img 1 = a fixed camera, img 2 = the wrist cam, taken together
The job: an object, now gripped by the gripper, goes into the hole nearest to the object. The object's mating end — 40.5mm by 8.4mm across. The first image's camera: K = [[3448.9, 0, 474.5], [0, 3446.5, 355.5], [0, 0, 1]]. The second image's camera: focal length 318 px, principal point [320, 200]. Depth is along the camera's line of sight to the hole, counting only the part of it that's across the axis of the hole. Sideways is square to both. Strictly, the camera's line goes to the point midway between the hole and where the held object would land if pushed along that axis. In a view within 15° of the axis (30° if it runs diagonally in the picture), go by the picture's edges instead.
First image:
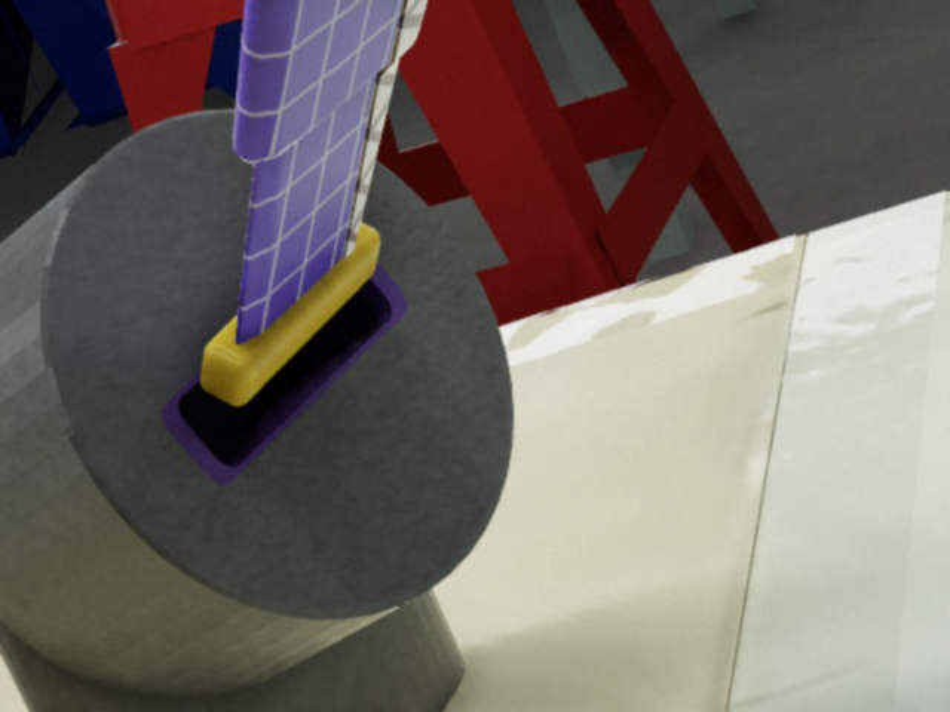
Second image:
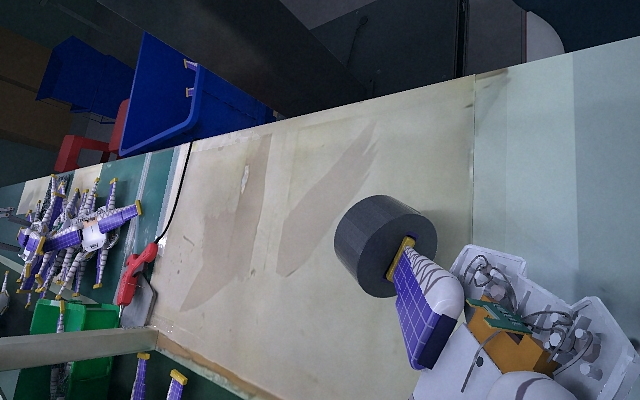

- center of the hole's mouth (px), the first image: [288, 357]
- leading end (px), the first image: [287, 331]
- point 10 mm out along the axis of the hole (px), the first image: [320, 335]
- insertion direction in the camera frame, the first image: [-0.54, 0.34, 0.77]
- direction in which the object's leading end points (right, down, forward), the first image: [-0.16, 0.71, 0.69]
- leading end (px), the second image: [399, 257]
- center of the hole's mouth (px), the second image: [399, 258]
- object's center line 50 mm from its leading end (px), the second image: [411, 278]
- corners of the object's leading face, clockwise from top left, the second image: [405, 235], [413, 239], [393, 279], [385, 275]
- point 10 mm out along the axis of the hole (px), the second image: [406, 264]
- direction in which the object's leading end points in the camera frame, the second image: [0.07, -0.11, 0.99]
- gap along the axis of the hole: 2.6 mm
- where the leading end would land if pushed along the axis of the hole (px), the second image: [397, 256]
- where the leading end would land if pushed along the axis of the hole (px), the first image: [279, 337]
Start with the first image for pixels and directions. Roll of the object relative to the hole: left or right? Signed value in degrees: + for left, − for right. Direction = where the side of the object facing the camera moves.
-2
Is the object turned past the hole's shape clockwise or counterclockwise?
counterclockwise
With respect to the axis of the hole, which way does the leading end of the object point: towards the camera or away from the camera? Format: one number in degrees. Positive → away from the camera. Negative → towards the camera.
+1
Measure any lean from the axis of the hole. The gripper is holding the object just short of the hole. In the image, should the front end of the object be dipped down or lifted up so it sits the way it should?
up
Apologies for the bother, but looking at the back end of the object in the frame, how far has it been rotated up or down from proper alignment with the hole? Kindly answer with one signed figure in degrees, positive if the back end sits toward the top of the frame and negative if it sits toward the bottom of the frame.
+31°
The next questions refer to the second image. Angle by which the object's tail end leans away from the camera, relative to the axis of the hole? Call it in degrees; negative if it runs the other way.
-30
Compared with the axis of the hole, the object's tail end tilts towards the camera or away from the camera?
towards
